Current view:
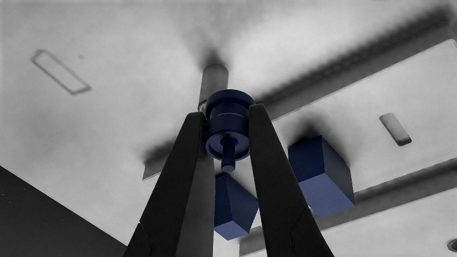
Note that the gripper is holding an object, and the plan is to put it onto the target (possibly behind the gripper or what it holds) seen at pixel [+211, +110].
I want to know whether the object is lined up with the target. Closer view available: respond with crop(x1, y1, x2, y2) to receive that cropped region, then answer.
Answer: crop(180, 60, 300, 180)
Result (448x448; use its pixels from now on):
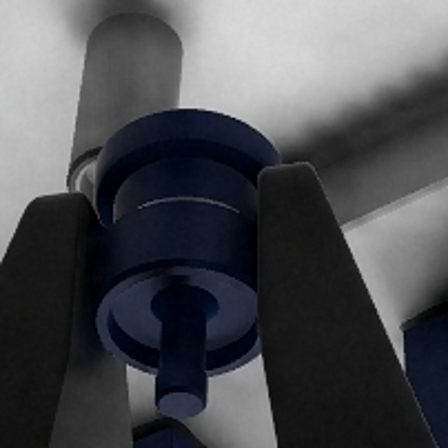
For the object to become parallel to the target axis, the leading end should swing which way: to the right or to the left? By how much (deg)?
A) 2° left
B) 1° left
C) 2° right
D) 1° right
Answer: C
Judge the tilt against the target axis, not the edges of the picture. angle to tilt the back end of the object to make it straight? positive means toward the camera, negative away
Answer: +2°
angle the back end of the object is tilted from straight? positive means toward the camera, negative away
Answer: -2°
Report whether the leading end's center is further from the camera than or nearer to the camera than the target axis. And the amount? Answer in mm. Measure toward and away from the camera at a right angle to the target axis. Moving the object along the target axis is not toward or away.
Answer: 4.3 mm nearer
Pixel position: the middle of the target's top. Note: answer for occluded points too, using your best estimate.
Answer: [119, 188]
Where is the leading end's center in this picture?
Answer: [189, 173]
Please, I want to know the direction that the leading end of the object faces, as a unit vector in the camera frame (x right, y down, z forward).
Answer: [0.03, -0.74, 0.67]
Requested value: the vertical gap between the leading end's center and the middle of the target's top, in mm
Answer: 2.0
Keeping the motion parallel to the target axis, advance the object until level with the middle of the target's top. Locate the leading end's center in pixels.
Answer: [191, 155]
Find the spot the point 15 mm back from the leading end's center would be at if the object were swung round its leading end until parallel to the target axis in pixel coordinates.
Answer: [178, 318]
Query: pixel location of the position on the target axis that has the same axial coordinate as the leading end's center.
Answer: [117, 206]
